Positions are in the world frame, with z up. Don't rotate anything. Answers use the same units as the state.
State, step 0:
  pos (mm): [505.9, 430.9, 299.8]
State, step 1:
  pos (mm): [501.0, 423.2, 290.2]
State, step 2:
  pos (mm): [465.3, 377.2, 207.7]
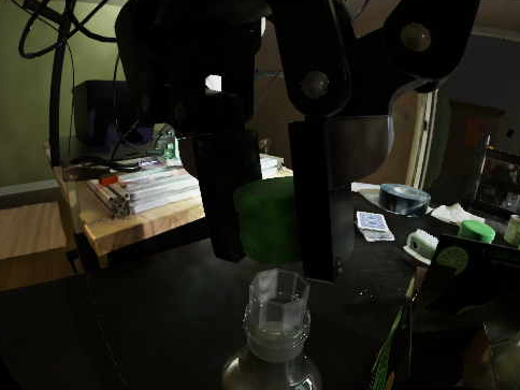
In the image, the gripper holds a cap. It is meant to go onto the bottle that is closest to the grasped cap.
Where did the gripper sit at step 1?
[501.0, 423.2, 290.2]
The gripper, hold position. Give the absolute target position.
[465.3, 377.2, 207.7]
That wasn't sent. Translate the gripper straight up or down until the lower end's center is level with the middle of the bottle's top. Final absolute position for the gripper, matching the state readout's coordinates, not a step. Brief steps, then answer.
Now at [465.3, 377.2, 207.7]
Move by [0.0, 0.0, -17.4]
x: 465.3 + 0.0 = 465.3
y: 377.2 + 0.0 = 377.2
z: 207.7 - 17.4 = 190.3
Answer: [465.3, 377.2, 190.3]
